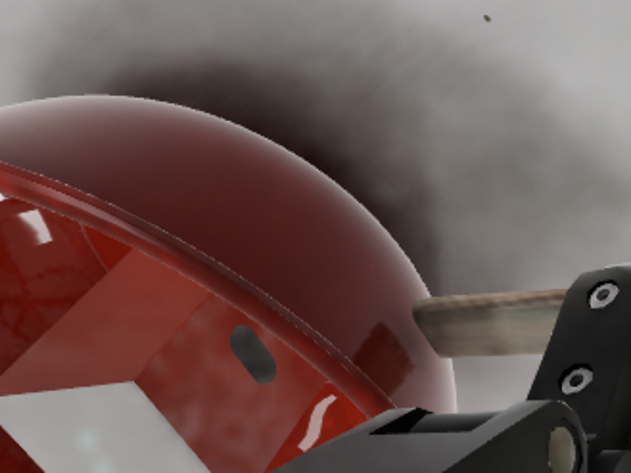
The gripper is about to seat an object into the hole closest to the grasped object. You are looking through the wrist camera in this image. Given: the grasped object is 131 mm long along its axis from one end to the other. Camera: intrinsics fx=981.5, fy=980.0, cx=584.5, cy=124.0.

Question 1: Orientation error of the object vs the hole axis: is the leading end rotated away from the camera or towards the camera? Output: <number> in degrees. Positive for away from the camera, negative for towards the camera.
3
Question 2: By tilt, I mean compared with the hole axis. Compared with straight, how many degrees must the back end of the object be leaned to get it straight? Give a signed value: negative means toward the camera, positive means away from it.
+3°
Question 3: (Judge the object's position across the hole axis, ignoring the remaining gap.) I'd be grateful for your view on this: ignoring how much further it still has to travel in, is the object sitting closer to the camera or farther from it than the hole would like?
farther
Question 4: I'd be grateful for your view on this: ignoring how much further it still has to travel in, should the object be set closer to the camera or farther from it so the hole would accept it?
closer
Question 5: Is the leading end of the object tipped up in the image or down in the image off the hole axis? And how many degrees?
3° up
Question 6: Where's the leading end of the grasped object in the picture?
[429, 328]
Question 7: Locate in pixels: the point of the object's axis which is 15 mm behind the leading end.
[490, 325]
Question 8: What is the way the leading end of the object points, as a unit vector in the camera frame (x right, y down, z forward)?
[-0.83, 0.15, 0.54]
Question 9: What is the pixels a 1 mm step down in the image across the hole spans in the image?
4.9
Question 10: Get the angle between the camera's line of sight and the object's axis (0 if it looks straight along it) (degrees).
47
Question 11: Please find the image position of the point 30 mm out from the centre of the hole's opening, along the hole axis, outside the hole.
[360, 341]
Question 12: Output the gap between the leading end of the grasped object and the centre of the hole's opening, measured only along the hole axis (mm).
44
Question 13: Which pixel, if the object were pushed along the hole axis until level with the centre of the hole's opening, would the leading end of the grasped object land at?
[266, 349]
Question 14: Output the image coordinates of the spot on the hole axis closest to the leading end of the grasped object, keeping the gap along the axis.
[418, 334]
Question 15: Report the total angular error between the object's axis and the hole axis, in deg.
5
